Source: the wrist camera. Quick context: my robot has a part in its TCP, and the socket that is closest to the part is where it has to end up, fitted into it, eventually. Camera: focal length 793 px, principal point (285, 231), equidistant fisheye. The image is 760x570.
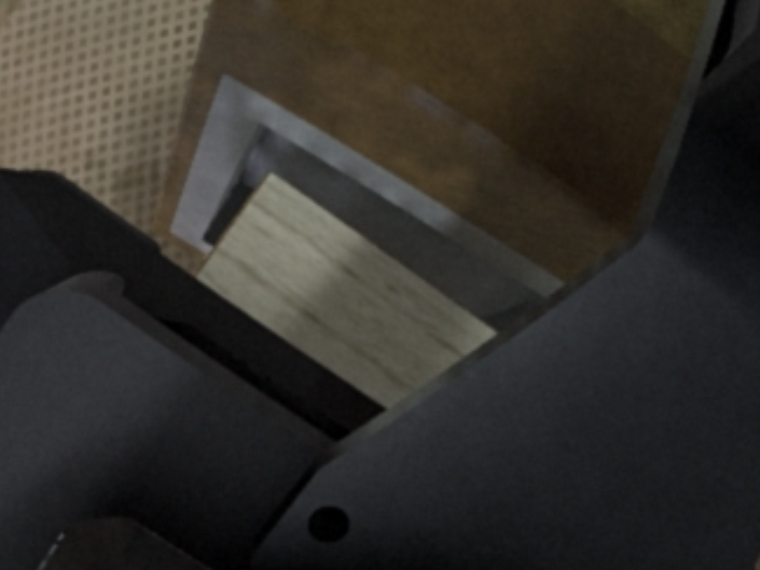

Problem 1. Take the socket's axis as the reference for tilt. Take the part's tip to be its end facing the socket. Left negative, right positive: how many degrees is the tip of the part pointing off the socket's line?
3°
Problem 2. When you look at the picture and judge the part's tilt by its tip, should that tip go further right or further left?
The tip should go further left.
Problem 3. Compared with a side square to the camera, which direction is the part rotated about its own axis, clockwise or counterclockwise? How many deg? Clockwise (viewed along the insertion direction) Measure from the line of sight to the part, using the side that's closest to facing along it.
clockwise, 12 degrees
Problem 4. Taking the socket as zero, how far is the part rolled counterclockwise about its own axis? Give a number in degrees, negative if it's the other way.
-1
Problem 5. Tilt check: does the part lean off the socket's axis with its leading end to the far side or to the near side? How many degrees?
far side, 5 degrees
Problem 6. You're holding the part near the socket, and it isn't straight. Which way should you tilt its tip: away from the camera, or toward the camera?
toward
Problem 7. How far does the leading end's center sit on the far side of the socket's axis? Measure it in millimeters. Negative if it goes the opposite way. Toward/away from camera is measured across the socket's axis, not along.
4.0
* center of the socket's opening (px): (375, 283)
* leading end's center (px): (366, 334)
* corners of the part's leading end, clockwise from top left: (270, 167), (596, 402), (426, 438), (196, 281)
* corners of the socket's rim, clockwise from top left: (259, 122), (613, 341), (446, 383), (201, 239)
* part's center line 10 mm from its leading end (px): (347, 368)
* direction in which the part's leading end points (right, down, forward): [0.51, -0.75, 0.42]
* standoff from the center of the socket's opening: 11.5 mm
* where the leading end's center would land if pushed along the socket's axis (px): (386, 295)
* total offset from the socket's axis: 5.4 mm
